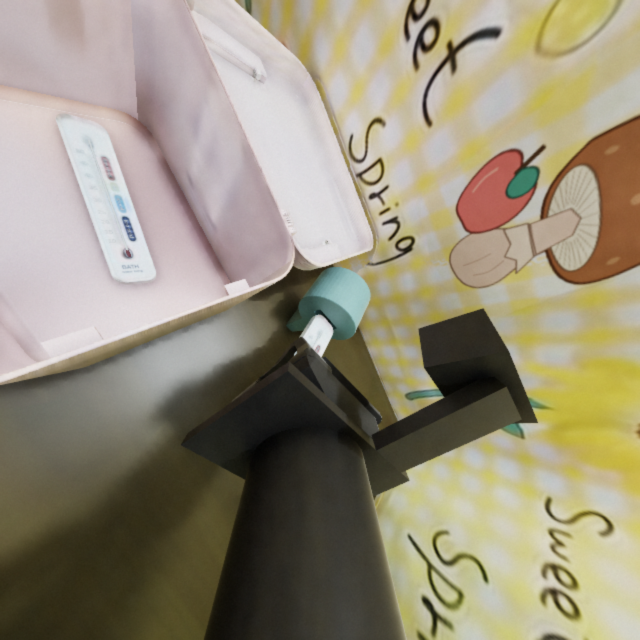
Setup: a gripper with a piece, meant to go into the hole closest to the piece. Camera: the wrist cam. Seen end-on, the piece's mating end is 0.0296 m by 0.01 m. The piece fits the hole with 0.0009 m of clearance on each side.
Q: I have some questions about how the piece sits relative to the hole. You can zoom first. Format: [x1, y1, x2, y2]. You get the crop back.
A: [270, 290, 370, 390]
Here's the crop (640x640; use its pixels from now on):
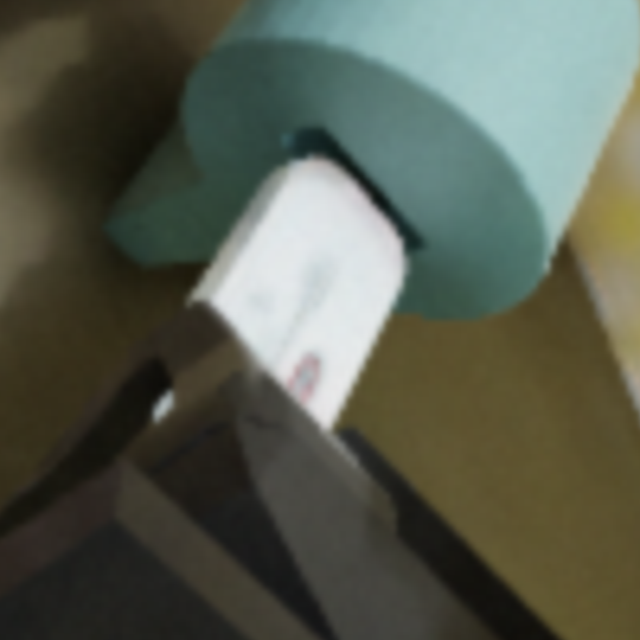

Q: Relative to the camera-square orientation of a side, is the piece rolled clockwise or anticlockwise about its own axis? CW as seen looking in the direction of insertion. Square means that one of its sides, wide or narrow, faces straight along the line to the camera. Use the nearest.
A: clockwise

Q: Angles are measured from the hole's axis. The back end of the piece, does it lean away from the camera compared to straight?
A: No

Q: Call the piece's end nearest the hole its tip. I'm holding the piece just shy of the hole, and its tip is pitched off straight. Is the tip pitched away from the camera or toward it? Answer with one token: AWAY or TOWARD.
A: AWAY
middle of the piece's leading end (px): (350, 201)
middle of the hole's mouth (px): (355, 192)
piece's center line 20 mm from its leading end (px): (303, 284)
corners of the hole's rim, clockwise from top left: (277, 136), (321, 123), (431, 247), (386, 255)
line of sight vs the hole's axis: 57 degrees
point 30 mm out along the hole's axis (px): (275, 325)
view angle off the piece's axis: 53 degrees
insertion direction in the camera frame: [0.45, -0.72, 0.53]
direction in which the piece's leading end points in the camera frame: [0.40, -0.69, 0.60]
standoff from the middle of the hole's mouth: 0.8 mm
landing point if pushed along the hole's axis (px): (352, 198)
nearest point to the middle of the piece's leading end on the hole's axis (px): (353, 195)
